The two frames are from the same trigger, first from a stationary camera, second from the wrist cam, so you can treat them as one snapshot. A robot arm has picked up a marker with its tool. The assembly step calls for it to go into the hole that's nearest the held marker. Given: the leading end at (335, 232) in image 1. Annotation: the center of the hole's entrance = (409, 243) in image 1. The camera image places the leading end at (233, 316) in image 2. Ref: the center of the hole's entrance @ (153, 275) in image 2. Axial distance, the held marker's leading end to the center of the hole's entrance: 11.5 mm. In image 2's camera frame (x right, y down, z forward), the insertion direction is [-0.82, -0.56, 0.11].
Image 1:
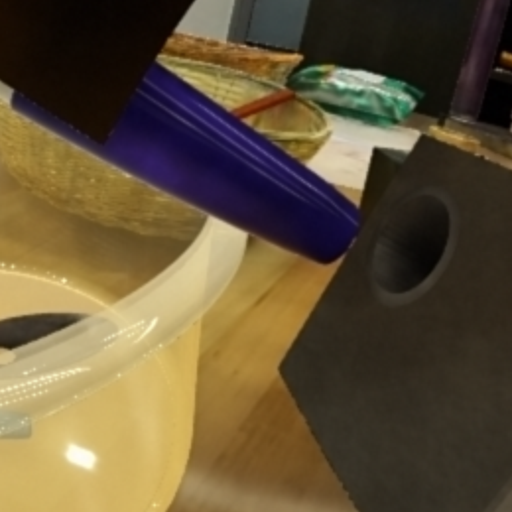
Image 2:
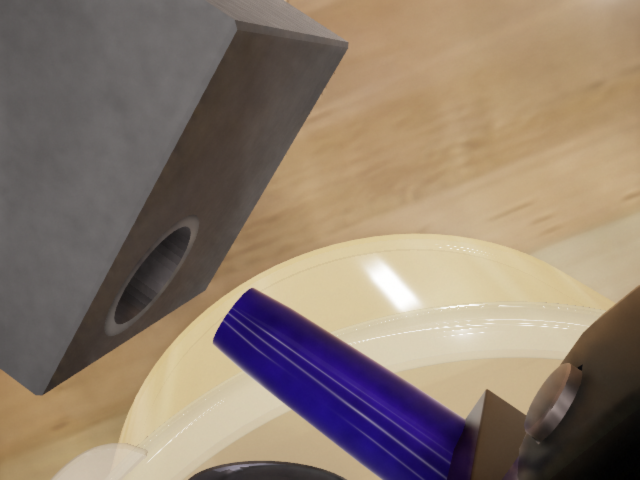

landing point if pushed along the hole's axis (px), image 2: (166, 268)
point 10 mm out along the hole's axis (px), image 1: (357, 214)
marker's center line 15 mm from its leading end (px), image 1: (244, 180)
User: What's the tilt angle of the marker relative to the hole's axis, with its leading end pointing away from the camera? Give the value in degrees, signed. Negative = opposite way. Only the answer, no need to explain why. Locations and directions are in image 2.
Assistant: 3
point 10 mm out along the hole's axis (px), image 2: (214, 318)
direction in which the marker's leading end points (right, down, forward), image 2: [-0.82, -0.55, 0.15]
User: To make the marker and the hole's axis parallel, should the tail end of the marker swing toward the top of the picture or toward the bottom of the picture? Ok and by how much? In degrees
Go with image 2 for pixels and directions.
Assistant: 0 deg
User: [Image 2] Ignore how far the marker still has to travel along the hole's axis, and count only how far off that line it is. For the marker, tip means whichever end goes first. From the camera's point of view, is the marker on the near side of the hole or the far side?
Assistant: The far side.
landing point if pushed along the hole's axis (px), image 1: (396, 264)
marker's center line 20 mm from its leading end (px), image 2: (355, 401)
